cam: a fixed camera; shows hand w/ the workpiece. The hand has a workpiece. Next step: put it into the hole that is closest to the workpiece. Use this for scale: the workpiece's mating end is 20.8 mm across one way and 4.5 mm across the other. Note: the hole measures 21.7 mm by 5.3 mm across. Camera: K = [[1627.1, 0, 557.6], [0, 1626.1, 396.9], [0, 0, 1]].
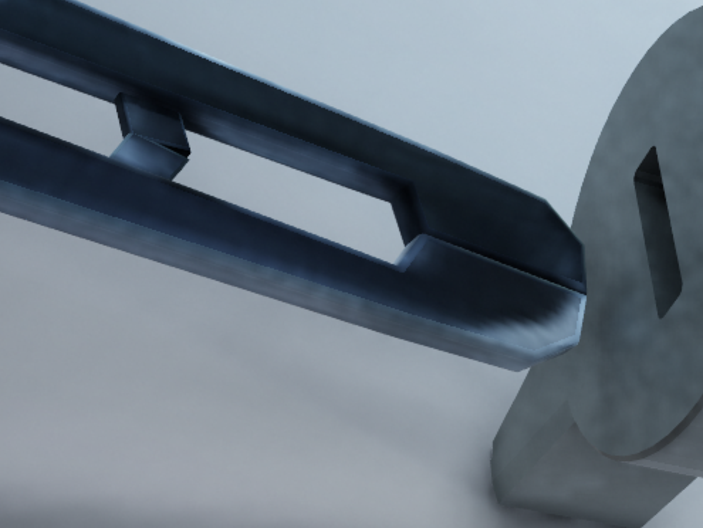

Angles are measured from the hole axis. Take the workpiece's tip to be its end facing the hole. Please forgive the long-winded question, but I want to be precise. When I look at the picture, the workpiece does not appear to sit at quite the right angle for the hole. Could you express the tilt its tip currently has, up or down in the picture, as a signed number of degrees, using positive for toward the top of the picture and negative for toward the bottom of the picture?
-6°

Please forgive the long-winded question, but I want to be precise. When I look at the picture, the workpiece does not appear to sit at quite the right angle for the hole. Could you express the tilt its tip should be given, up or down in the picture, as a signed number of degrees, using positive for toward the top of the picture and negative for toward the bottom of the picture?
+6°

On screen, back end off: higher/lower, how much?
Higher, 6°

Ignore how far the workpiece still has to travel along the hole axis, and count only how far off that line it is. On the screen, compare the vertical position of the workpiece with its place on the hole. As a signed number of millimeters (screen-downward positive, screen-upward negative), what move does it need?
-9 mm

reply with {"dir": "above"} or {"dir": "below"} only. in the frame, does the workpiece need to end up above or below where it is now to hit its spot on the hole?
{"dir": "above"}

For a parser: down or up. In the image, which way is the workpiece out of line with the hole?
down

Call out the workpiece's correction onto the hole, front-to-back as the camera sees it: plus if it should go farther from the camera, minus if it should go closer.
-8 mm

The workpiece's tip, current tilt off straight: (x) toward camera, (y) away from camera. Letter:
y

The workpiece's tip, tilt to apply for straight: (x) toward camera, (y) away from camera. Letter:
x

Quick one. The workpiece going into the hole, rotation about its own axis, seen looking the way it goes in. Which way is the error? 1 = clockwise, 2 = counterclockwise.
1
